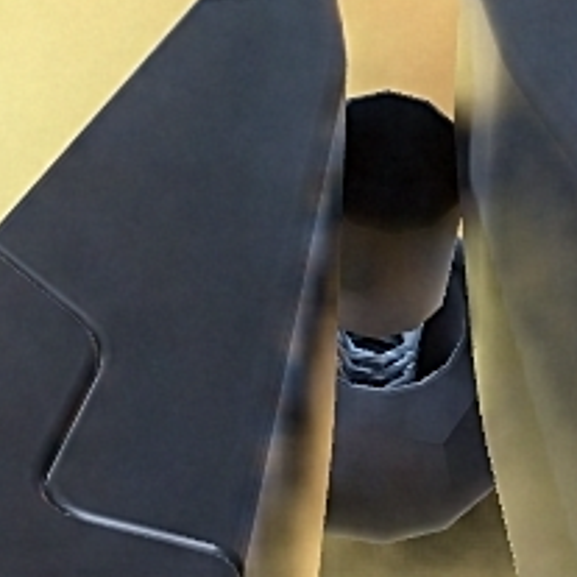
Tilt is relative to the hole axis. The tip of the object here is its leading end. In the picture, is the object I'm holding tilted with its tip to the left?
Yes

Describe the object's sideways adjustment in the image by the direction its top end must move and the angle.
Left, 2°

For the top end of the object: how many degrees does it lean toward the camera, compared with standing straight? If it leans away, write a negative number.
+4°
